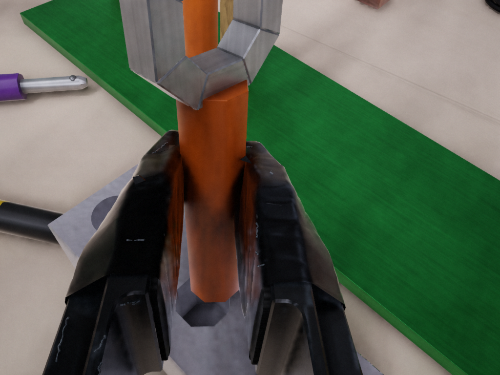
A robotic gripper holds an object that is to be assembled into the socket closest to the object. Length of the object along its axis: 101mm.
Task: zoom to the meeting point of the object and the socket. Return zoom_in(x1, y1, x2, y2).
zoom_in(110, 140, 340, 370)
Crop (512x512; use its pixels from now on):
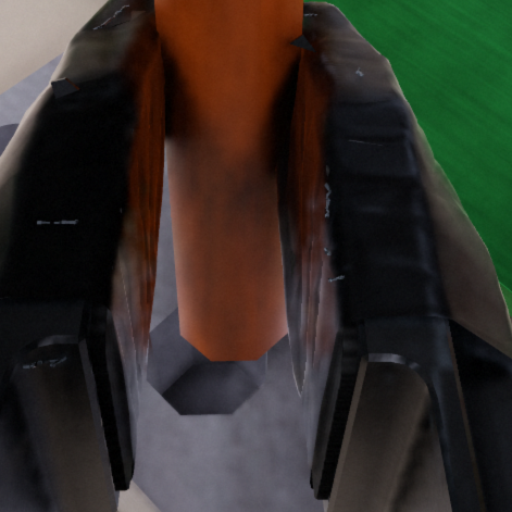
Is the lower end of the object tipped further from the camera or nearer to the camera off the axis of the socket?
Nearer
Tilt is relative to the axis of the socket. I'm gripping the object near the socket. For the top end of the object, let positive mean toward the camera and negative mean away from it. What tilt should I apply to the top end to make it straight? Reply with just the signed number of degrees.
12.9
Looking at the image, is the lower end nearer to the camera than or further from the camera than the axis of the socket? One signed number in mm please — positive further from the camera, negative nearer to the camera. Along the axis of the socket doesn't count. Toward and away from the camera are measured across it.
2
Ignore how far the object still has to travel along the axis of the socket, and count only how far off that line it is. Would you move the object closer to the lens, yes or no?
Yes
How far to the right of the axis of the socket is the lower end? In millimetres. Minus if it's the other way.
4
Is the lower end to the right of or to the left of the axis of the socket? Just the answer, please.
Right
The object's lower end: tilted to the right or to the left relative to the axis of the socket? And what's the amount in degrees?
Left, 0.8°
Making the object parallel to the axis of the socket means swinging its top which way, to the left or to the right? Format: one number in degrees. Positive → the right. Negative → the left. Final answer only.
-0.8
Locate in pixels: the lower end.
(234, 316)
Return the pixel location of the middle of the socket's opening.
(207, 355)
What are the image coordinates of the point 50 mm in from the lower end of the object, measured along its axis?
(230, 33)
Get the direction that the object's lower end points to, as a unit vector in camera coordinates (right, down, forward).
[-0.05, 0.76, 0.65]
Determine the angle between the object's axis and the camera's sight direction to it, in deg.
36.6°
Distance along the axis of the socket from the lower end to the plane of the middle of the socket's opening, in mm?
10 mm
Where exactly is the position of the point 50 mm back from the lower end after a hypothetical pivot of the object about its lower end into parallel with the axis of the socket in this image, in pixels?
(229, 110)
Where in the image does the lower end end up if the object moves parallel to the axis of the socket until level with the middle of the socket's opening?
(235, 342)
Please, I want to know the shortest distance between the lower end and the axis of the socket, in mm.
4 mm
